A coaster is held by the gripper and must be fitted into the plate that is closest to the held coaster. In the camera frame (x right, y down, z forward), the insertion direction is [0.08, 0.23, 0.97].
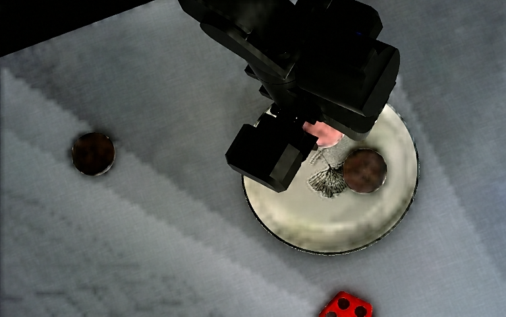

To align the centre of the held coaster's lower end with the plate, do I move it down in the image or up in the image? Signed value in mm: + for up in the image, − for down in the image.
-37
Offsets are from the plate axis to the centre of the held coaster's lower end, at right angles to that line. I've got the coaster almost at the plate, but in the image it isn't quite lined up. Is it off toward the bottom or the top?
top
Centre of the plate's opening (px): [329, 167]
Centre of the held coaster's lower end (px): [323, 126]
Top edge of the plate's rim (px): [327, 84]
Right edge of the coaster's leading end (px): [346, 125]
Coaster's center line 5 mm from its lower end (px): [323, 124]
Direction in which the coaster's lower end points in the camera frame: [0.13, 0.26, 0.96]
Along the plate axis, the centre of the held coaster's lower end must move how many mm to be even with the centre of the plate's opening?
Unclear when looking along the axis: roughly 0 to 62 mm. A side view would help.
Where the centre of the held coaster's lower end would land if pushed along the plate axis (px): [323, 131]
